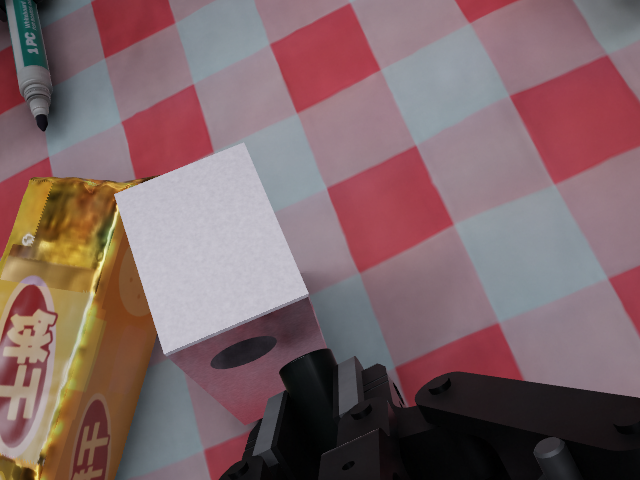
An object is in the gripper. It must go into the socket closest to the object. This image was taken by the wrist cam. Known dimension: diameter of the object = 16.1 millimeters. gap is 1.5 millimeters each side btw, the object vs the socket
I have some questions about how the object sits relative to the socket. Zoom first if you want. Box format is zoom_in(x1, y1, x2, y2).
zoom_in(90, 170, 400, 480)
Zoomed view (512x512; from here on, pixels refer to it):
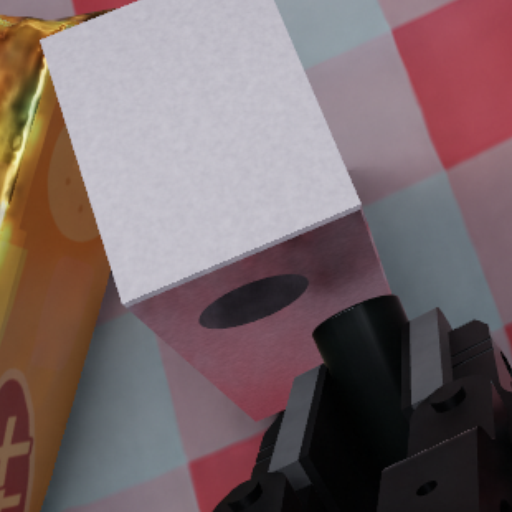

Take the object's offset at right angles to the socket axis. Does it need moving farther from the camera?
No.

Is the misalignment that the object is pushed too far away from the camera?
Yes

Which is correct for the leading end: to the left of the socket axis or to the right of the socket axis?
right

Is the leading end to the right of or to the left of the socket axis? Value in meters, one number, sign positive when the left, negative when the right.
-0.015

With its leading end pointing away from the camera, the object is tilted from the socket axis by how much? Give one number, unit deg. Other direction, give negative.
-4
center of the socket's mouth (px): [254, 302]
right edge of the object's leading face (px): [398, 296]
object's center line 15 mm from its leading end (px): [390, 397]
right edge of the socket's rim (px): [308, 280]
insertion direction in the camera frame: [-0.37, -0.82, 0.42]
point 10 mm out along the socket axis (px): [274, 357]
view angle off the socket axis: 71°
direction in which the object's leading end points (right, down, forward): [-0.40, -0.85, 0.35]
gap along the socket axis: 0.006 m
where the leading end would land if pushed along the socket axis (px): [342, 282]
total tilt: 5°
